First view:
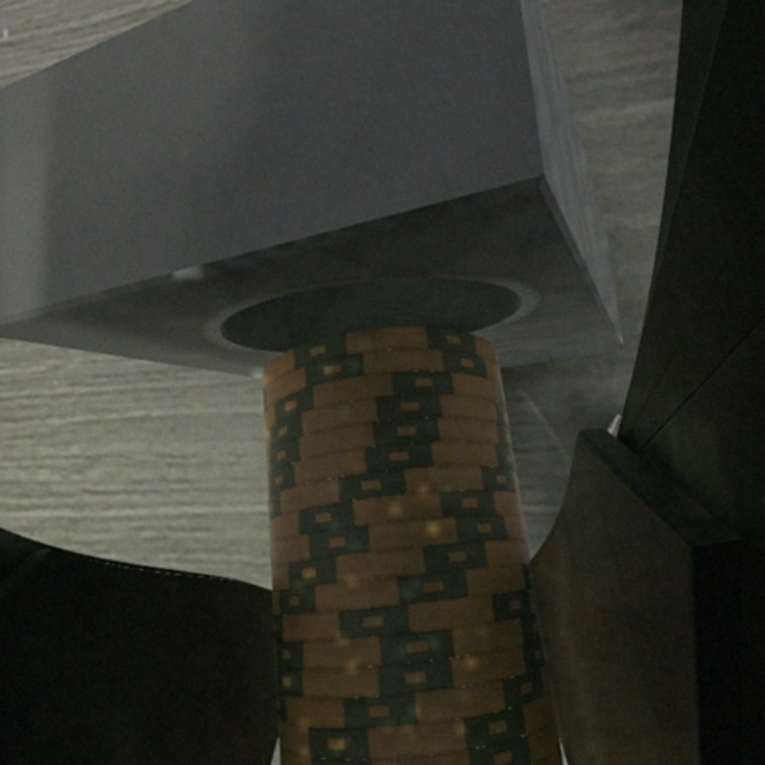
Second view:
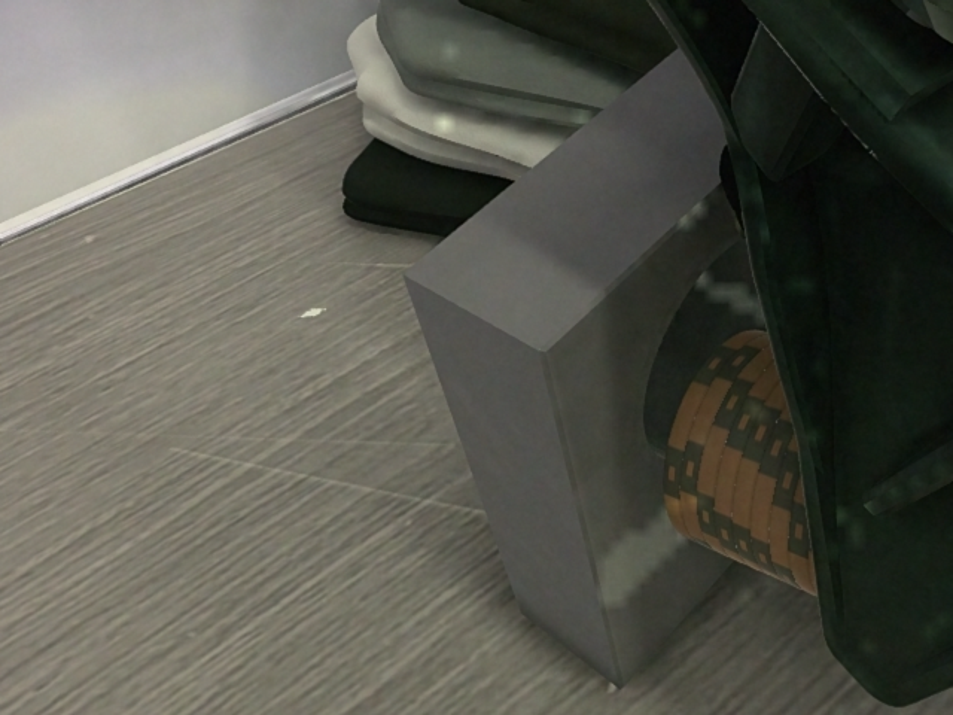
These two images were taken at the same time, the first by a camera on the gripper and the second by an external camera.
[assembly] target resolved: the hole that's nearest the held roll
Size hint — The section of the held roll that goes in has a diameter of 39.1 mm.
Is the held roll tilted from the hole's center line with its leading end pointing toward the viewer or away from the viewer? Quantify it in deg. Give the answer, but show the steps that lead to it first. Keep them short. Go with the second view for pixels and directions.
Leading end at (728, 436)
10 mm back along its center line: (778, 454)
If it were straight, that would be at (777, 462)
The difference has a component of 1.9 px toward the viewer
At about 2.06 px/mm, that's 1.9 / 2.06 = 0.9 mm
Its back end leans asin(0.9 / 10) = 5° that way, so its leading end points away from the viewer
Answer: 5° away

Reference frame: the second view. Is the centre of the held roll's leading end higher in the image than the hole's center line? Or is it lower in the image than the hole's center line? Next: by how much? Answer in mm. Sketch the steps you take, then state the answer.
Leading end at (728, 436), hole at (722, 349)
Gap along the axis ≈ 4.7 mm
Pushed straight in, it lands at (706, 424)
Its miss has a component of 73.4 px toward the bottom of the picture
Scale that way ≈ 5.69 px/mm
Offset = 73.4 / 5.69 = 12.9 mm
Answer: 12.9 mm lower

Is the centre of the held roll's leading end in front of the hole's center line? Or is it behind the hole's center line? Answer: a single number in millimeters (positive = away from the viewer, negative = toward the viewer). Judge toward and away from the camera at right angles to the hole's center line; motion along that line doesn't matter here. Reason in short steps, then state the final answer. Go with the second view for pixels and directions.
The second view: leading end at (728, 436), hole at (722, 349)
The first view: leading end at (380, 371), hole at (371, 323)
Let g be the gap along the axis, d the offset away from the second view's camera, and s the offset downward in the second view
s ≈ 12.9 mm
In the second view it looks 7.9 mm out along the axis: 0.91 g + 0.42 d - 0.02 s = 7.9
In the first view it looks 0.6 mm across the axis (right is positive): 0.84 d - 0.55 s = 0.6
Solving: g = 4.7 mm, d = 9.2 mm
Answer: 9.2

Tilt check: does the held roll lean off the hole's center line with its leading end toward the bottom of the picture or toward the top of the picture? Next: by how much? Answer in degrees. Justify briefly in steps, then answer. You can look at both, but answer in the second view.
Leading end at (728, 436)
10 mm back along its center line: (778, 454)
If it were straight, that would be at (777, 462)
The difference has a component of 8.3 px toward the top of the picture
At about 5.83 px/mm, that's 8.3 / 5.83 = 1.4 mm
Its back end leans asin(1.4 / 10) = 8° that way, so its leading end points toward the bottom of the picture
Answer: 8° down
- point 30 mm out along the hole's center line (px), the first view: (392, 534)
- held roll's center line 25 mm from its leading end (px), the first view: (395, 522)
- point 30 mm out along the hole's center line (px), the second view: (882, 428)
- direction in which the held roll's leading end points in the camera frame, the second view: [-0.70, -0.26, 0.67]
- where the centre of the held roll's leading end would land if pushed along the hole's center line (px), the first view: (377, 344)

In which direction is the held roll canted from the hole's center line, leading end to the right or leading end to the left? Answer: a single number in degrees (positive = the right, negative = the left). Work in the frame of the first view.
0
